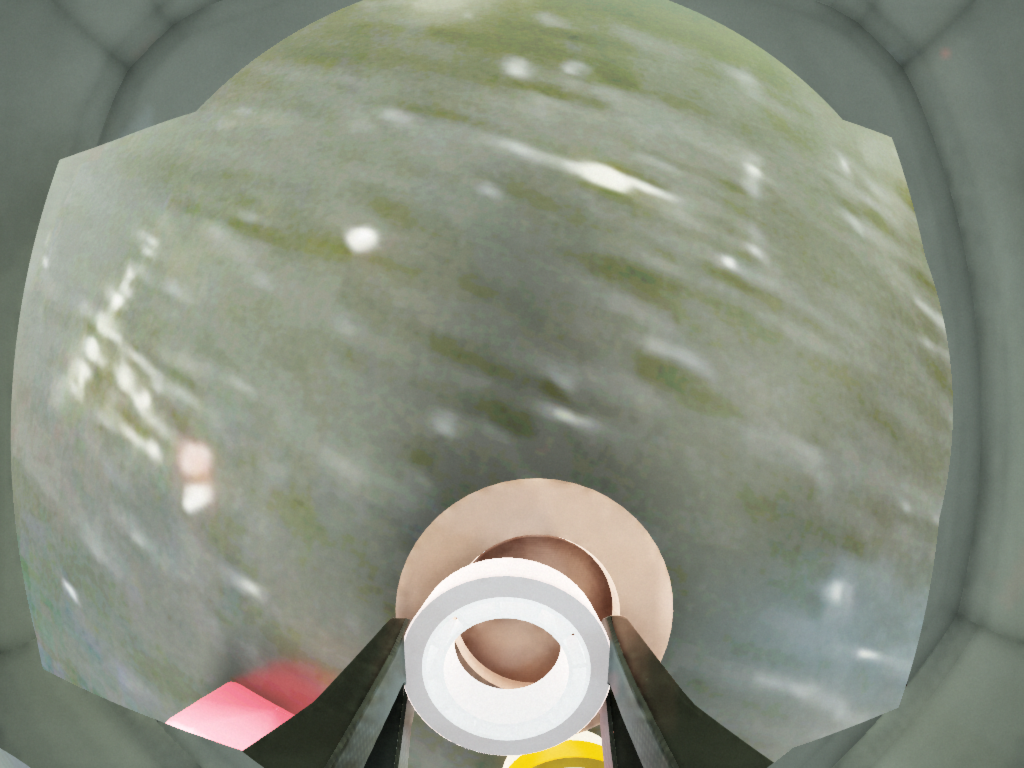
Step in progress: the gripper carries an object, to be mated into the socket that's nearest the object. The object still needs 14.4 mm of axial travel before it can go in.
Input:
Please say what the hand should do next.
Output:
Tilt the object's tail end 7 deg up in the image, pivoting on its leading end. Move the object 7.2 mm right and 4.0 mm up in the image. Then push it straight in.
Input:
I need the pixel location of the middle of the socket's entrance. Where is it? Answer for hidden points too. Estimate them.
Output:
(535, 617)
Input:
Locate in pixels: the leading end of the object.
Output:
(507, 644)
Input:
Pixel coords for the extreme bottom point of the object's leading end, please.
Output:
(508, 719)
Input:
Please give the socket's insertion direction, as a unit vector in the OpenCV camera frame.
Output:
[0.01, 0.30, 0.95]
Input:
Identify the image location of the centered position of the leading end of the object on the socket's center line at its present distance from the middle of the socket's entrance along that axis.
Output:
(538, 628)
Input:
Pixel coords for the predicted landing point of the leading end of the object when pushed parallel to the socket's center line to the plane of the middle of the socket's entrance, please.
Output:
(508, 631)
